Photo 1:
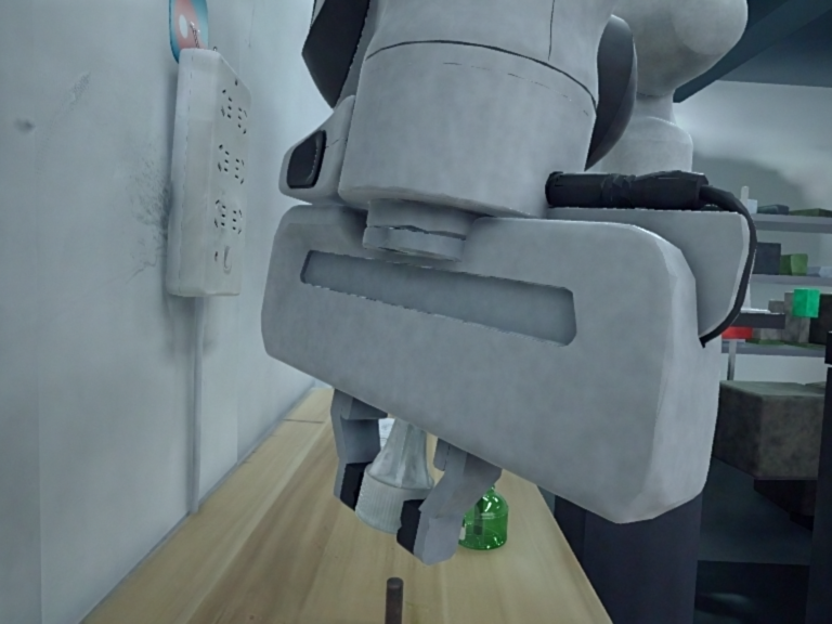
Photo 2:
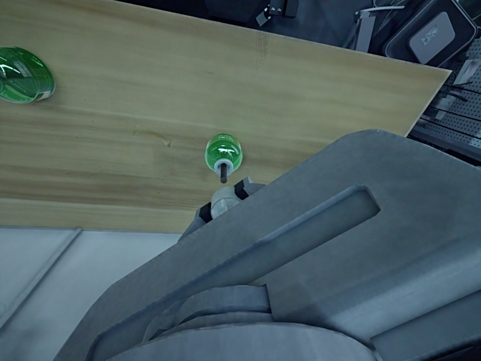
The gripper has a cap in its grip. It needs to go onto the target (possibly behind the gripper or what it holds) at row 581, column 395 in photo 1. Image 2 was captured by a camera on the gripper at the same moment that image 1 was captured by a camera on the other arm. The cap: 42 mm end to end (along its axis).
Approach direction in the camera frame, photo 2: [-0.07, -0.56, 0.83]
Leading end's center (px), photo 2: (228, 201)
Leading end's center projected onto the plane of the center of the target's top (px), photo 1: (388, 586)
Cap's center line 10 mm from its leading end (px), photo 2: (228, 207)
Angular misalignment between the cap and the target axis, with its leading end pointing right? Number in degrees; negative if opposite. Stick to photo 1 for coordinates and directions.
-9.0
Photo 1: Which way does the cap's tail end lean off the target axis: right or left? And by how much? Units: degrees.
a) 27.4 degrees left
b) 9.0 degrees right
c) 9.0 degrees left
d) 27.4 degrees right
b
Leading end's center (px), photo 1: (391, 517)
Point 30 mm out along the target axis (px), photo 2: (223, 200)
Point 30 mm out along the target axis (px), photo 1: (398, 507)
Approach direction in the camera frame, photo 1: [-0.05, 1.00, 0.05]
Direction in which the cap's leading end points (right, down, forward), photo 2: [-0.08, -0.42, 0.91]
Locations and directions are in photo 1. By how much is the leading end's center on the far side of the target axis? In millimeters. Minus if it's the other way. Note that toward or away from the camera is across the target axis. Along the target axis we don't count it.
-3.9
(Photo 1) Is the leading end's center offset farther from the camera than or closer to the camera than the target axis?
Closer
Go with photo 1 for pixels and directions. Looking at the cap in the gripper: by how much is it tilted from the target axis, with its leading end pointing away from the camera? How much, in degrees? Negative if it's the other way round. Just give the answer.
-1.0
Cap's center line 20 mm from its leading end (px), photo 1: (401, 467)
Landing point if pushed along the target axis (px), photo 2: (227, 183)
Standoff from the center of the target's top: 27.5 mm
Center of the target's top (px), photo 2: (223, 180)
